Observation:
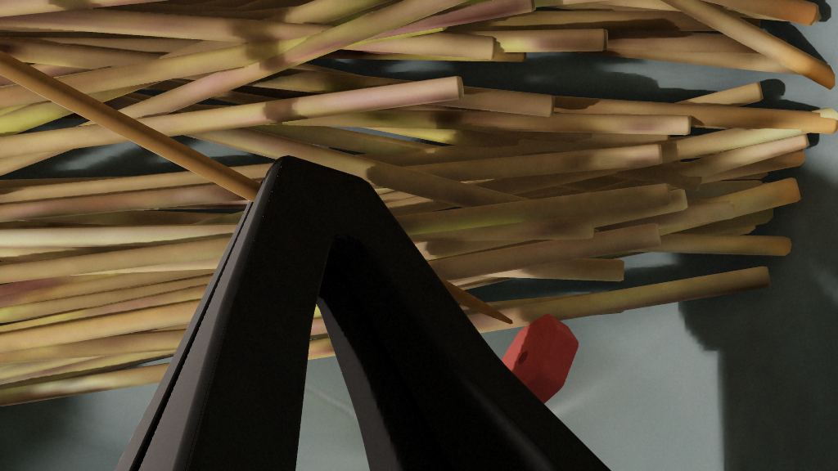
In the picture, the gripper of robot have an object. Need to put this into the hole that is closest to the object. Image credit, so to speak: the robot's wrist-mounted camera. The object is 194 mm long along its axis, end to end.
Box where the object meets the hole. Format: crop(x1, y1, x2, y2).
crop(440, 260, 570, 390)
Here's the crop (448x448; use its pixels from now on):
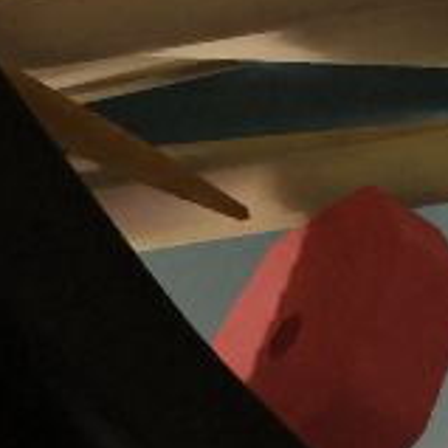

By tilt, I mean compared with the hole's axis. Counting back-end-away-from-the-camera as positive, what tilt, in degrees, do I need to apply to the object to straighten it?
6 degrees

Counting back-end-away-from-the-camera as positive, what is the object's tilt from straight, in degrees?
-6 degrees

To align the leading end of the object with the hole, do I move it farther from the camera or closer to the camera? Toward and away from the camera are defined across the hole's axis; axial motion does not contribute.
closer

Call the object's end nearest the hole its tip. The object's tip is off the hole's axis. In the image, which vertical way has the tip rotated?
Up

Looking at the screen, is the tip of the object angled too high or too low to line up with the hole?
Too high
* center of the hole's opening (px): [285, 336]
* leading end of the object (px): [250, 217]
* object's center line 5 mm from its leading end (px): [155, 169]
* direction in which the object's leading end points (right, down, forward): [0.83, 0.44, 0.34]
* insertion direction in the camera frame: [0.80, 0.55, 0.23]
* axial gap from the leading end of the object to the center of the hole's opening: 3.0 mm
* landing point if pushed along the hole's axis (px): [305, 255]
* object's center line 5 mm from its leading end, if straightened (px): [157, 155]
